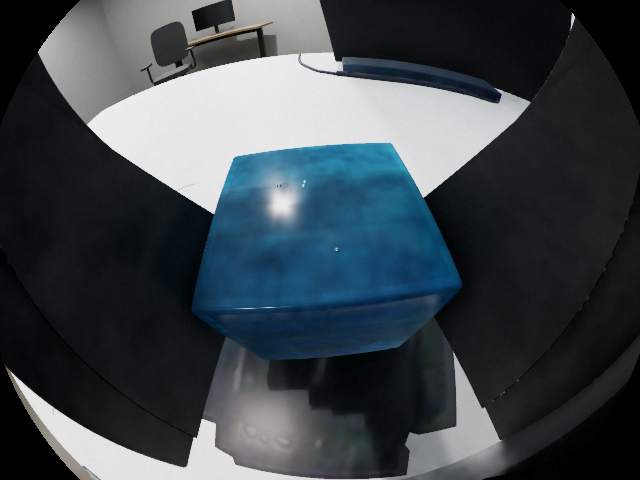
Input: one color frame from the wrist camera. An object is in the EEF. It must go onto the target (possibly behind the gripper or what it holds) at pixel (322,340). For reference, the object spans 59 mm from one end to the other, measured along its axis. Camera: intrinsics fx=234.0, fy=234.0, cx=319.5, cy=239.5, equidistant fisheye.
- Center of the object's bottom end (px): [325, 294]
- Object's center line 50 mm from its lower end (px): [319, 221]
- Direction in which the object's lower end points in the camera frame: [0.05, 0.61, 0.79]

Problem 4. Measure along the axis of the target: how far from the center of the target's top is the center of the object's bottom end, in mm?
Can't tell exactly when looking along the axis: roughly 9 to 22 mm. A side view would settle it.
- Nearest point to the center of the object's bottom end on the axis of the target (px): [320, 334]
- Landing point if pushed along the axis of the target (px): [326, 307]

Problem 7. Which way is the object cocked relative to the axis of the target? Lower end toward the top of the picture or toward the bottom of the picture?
Down

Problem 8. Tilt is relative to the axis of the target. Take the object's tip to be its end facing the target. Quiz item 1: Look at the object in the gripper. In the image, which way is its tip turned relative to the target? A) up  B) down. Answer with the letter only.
B

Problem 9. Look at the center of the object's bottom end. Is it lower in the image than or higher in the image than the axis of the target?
Higher

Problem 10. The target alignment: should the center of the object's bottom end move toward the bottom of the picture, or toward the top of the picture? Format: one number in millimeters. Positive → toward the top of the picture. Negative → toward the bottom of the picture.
-19
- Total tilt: 5°
